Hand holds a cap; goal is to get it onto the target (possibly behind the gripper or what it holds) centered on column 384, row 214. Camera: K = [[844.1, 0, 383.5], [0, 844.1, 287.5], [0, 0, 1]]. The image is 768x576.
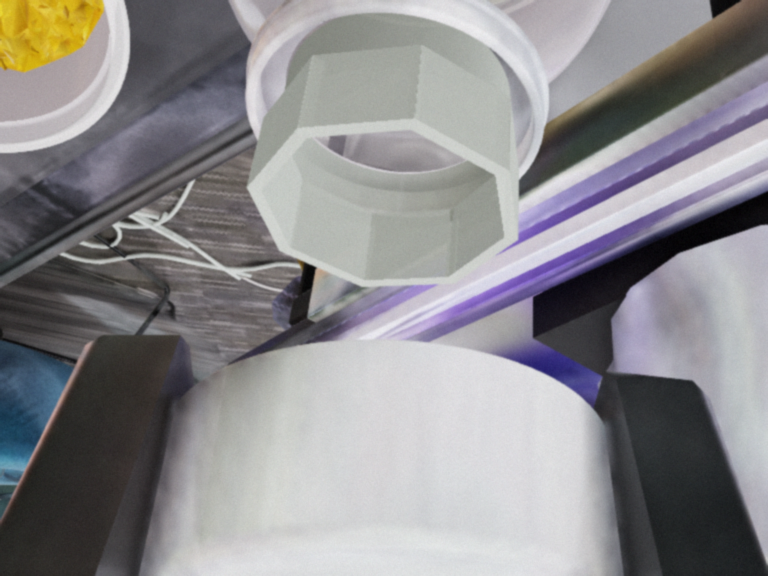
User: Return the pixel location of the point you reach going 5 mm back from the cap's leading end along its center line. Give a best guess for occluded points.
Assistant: [385, 518]

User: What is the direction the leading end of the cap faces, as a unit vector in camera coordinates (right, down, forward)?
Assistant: [0.03, -0.80, 0.60]

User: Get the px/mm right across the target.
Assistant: 9.5

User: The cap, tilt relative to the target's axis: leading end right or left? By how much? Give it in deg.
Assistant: 4° left

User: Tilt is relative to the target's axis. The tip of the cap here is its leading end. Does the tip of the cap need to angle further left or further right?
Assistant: Further right

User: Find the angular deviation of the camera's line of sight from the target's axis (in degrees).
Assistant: 52

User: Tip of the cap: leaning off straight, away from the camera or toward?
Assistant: Away

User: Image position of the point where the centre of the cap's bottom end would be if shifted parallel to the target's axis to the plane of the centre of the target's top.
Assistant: [416, 173]

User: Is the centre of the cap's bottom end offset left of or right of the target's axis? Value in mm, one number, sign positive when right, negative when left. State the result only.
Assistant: 2.8

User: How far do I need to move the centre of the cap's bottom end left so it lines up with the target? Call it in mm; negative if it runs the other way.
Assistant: 2.8

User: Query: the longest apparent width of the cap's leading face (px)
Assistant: 443

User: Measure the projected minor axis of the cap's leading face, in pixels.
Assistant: 200

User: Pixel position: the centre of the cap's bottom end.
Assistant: [387, 458]

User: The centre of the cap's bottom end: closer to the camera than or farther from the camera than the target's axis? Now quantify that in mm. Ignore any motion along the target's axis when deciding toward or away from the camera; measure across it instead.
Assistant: 7.0 mm closer

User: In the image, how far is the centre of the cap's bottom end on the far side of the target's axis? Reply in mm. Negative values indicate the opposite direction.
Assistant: -7.0
